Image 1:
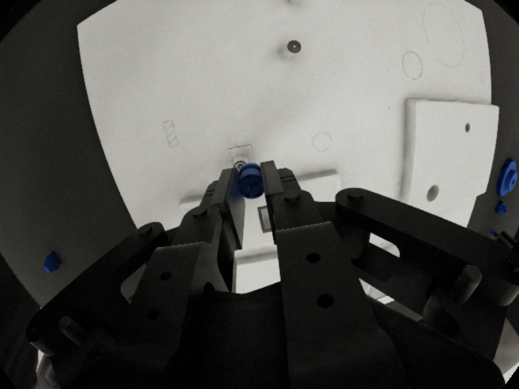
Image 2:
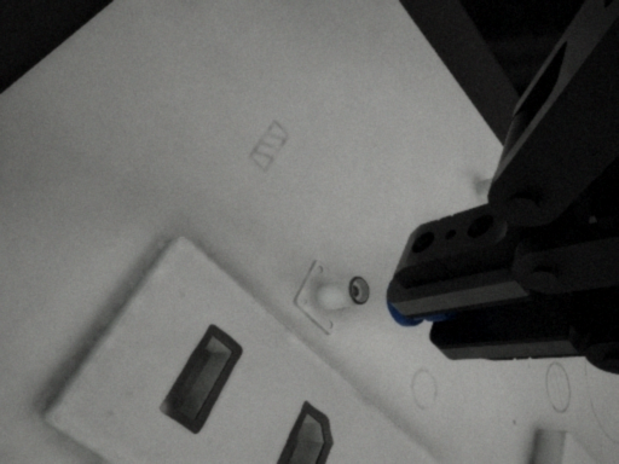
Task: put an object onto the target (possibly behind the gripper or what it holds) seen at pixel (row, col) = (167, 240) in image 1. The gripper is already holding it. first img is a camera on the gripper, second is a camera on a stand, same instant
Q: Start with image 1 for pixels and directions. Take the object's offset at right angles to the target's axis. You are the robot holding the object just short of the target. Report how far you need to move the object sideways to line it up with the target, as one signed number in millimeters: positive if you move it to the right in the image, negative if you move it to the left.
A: -6.1 mm
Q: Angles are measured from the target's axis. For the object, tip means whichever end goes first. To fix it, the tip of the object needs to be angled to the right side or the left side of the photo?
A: It needs to be angled to the left side.
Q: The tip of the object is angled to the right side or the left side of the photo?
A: It is angled to the right side.
